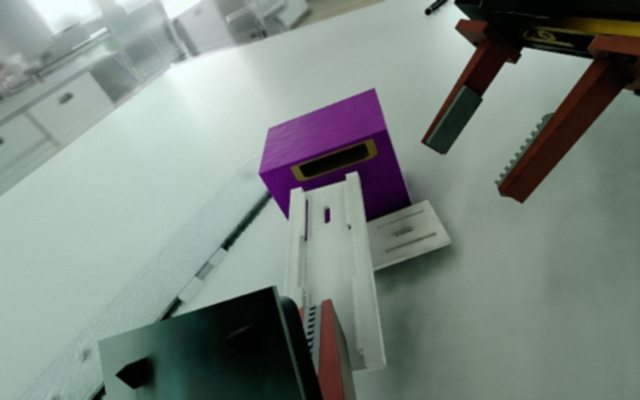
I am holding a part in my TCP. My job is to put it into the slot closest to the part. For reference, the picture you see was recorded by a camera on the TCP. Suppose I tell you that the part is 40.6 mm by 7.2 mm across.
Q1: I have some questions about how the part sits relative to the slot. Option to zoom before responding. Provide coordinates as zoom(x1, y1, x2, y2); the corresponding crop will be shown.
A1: zoom(230, 110, 460, 340)
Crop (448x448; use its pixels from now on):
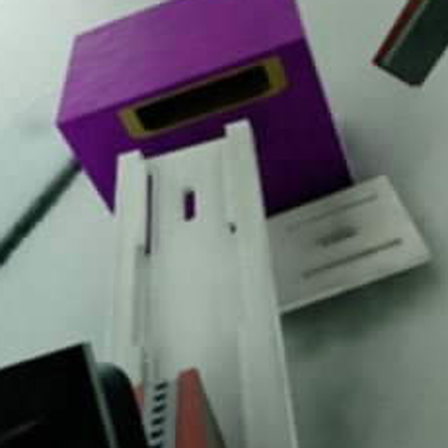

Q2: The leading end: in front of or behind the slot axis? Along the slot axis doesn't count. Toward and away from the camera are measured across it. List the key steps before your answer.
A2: Leading end at (185, 145), slot at (202, 100)
Gap along the axis ≈ 22.0 mm
Pushed straight in, it lands at (184, 104)
Its miss has a component of 3.2 px away from the viewer
Scale that way ≈ 2.61 px/mm
Offset = 3.2 / 2.61 = 1.2 mm
Final answer: behind

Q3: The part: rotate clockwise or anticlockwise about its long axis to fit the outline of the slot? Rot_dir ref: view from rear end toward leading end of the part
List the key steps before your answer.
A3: Across its leading end, its midline runs from (122, 162) to (250, 126)
Matched to the slot, that would run from (123, 164) to (249, 124)
So it's rolled about 3° clockwise
Final answer: anticlockwise

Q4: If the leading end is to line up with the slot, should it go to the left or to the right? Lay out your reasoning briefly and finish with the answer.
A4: Leading end at (185, 145), slot at (202, 100)
Gap along the axis ≈ 22.0 mm
Pushed straight in, it lands at (184, 104)
Its miss has a component of 18.2 px to the left
Scale that way ≈ 3.11 px/mm
Offset = 18.2 / 3.11 = 5.9 mm
Final answer: right

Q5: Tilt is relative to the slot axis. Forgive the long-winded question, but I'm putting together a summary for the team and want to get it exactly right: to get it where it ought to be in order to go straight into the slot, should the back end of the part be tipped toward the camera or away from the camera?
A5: Toward

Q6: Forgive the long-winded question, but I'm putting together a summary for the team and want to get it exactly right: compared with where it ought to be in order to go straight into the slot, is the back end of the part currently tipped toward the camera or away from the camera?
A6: Away

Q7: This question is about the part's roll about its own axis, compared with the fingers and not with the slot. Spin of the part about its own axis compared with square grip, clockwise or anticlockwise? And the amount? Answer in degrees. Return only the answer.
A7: anticlockwise, 2 degrees

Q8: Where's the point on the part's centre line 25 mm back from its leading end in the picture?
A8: (187, 204)

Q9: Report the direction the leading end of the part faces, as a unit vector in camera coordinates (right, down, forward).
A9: [-0.01, -0.68, 0.73]

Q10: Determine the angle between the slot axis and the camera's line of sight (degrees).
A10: 33 degrees

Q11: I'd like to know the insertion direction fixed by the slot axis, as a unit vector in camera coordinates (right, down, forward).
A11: [0.00, -0.63, 0.78]

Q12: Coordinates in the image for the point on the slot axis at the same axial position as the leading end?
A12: (204, 141)
